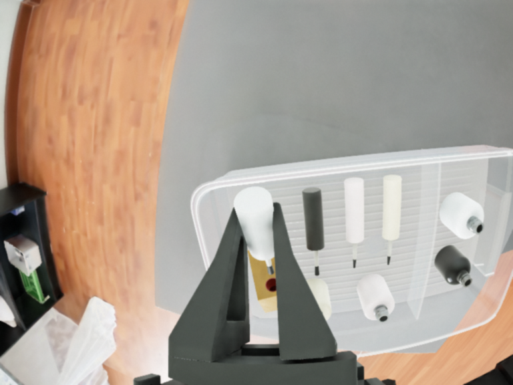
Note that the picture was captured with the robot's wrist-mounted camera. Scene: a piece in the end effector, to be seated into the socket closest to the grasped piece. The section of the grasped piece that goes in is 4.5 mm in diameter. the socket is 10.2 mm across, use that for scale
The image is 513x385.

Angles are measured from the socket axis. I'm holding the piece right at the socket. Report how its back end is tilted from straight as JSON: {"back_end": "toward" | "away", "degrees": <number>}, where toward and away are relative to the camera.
{"back_end": "away", "degrees": 4.8}

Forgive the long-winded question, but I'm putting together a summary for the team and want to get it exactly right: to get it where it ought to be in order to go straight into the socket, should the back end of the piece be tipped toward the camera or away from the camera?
Toward

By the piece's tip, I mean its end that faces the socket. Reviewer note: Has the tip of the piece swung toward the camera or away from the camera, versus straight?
The tip has swung 4.8° toward the camera.

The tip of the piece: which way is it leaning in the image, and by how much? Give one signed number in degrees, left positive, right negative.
1.8°

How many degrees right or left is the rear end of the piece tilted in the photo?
1.8° right.

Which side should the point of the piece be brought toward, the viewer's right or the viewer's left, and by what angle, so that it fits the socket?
The viewer's right, 1.8°

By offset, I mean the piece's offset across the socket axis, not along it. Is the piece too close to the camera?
No.

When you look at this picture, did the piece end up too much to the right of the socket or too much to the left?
right

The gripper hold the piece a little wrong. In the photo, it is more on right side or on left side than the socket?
Right side
